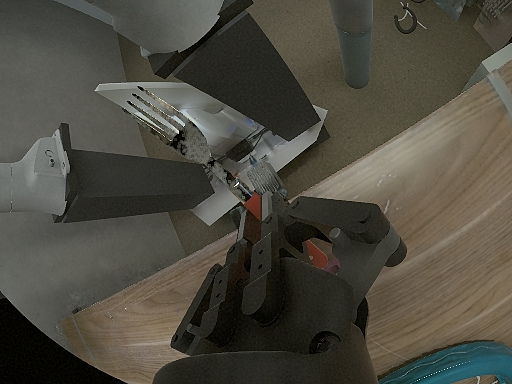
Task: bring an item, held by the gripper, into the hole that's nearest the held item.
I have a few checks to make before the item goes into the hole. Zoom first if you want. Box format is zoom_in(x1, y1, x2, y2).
zoom_in(280, 220, 380, 320)
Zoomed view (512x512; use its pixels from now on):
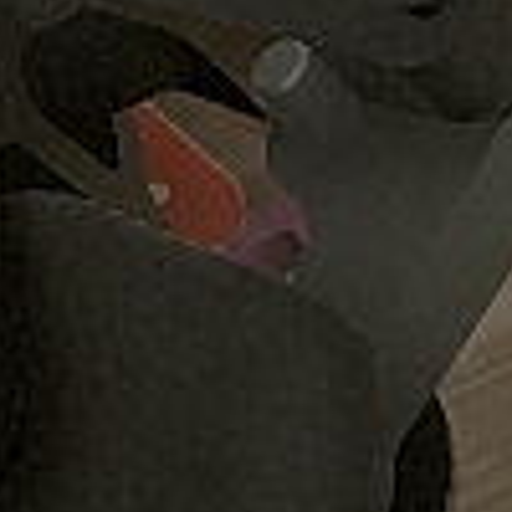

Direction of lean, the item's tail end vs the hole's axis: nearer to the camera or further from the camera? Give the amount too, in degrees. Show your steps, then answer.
If it were straight, the item would be seen about 55° from end-on
It's seen about 52° from end-on
Its tail end leans 55 - 52 = 3° nearer to the camera, so its leading end points further from the camera
So: 3° nearer
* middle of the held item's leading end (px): (219, 238)
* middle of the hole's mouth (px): (256, 272)
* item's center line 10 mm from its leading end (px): (183, 205)
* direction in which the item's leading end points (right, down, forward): [0.71, 0.67, 0.24]
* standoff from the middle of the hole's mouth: 11.7 mm
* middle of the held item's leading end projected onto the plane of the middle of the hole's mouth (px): (259, 276)
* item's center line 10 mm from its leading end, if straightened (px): (183, 203)
